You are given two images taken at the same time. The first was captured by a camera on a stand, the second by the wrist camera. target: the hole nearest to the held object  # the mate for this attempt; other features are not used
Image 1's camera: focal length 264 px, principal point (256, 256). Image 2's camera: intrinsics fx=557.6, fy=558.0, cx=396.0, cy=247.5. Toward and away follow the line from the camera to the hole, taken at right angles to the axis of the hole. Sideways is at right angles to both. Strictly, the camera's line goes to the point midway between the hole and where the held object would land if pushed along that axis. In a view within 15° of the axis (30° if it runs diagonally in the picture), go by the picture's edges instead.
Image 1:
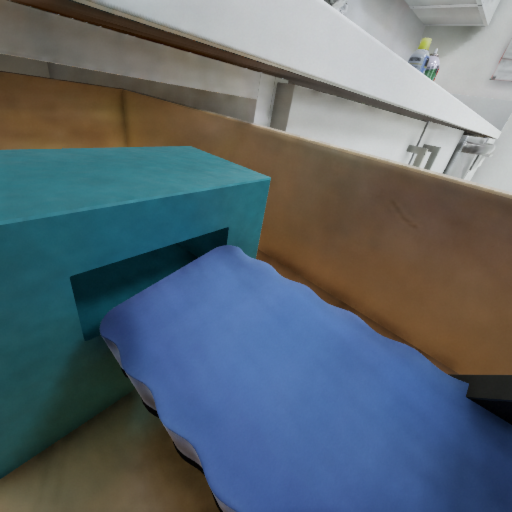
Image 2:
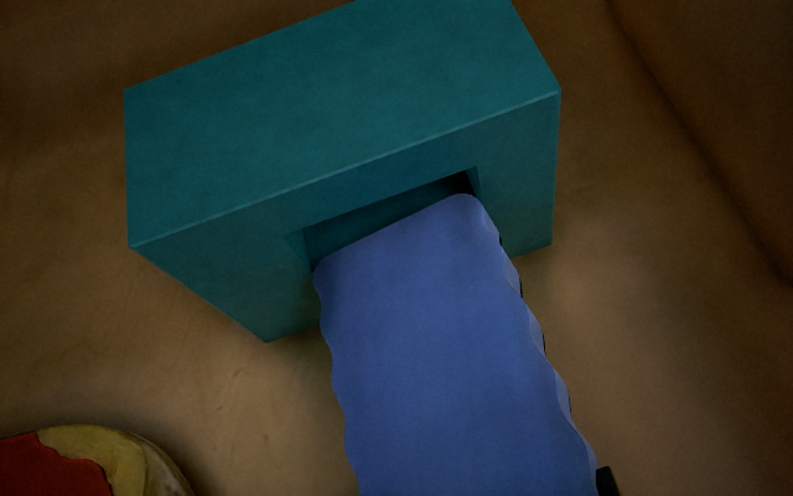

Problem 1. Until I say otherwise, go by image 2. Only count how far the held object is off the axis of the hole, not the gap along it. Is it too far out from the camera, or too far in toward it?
Too far out from the camera, 8 mm.
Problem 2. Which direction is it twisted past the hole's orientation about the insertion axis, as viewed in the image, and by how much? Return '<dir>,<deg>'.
counterclockwise,11.5
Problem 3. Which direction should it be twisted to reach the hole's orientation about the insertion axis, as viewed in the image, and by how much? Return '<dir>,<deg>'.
clockwise,11.5
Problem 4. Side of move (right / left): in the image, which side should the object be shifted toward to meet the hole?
Left
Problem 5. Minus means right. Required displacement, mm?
2 mm
